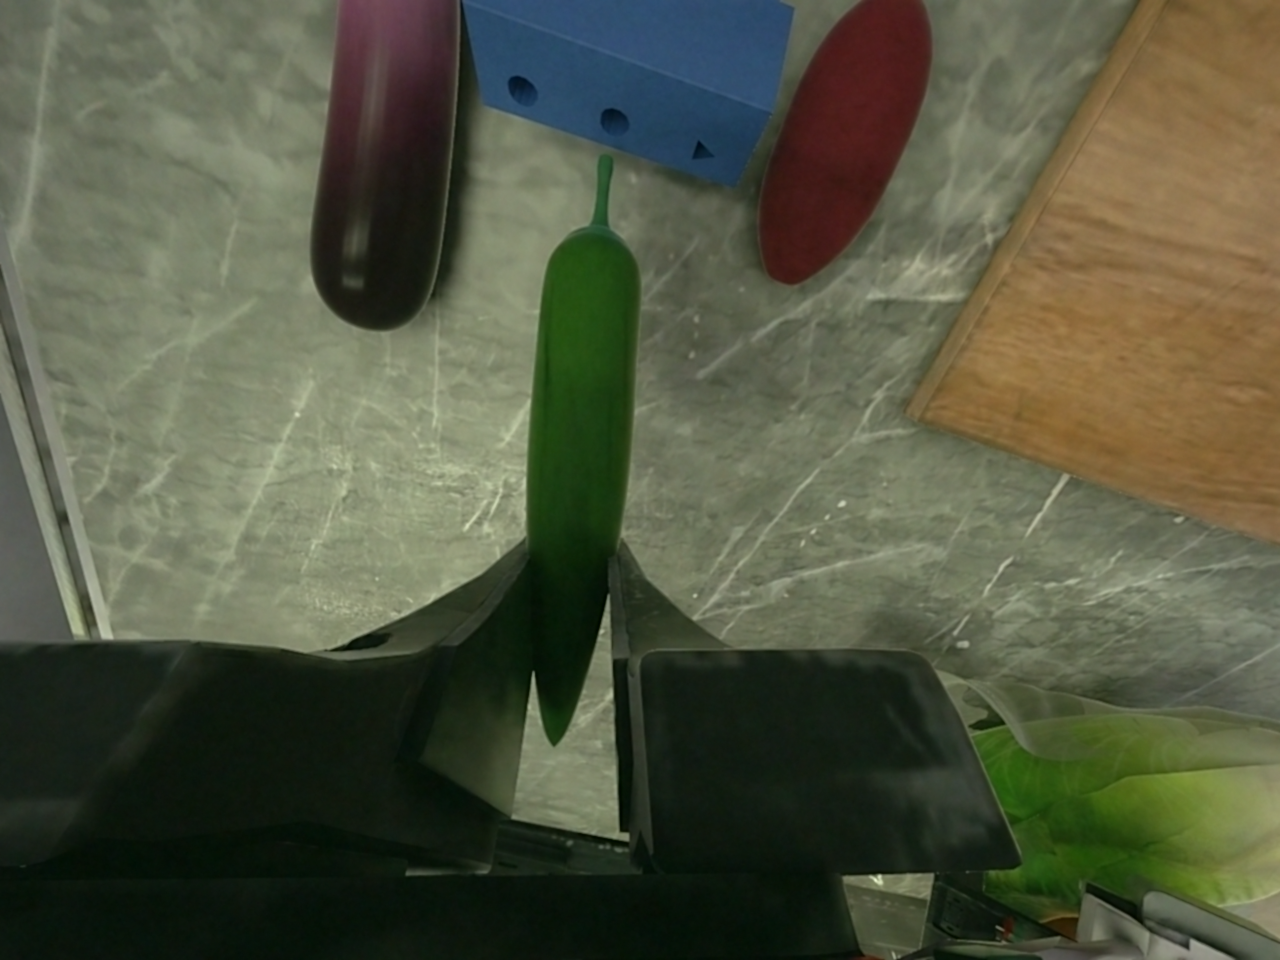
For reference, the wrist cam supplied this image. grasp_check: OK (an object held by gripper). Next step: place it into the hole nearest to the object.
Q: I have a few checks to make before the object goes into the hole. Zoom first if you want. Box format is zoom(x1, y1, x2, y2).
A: zoom(530, 80, 710, 260)
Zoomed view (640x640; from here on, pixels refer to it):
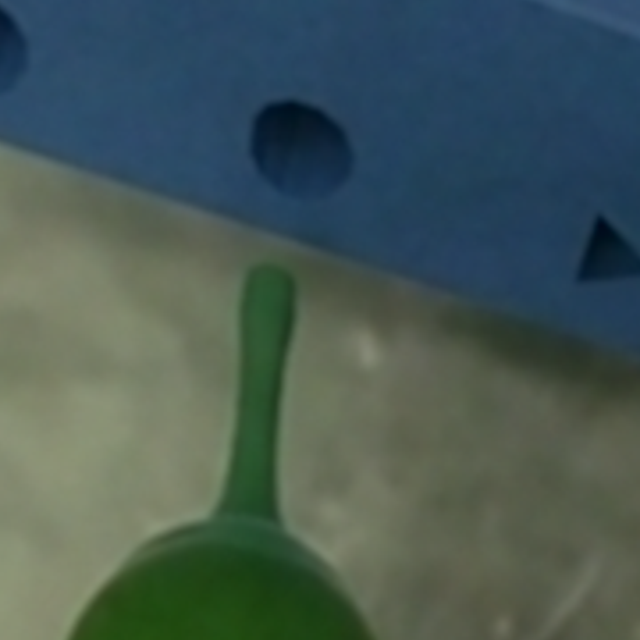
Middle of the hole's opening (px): x=300, y=152
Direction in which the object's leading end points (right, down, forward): [0.07, -0.99, 0.10]
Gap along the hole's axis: 8.6 mm
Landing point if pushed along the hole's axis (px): x=293, y=190
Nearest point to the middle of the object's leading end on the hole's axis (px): x=276, y=246
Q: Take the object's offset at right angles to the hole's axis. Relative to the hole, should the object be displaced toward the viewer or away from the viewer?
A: Toward the viewer
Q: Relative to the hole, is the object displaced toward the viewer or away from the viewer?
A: Away from the viewer
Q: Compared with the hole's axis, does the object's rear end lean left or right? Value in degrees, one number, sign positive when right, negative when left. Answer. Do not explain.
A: +9
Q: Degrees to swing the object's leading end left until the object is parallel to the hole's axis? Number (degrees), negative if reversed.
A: -9
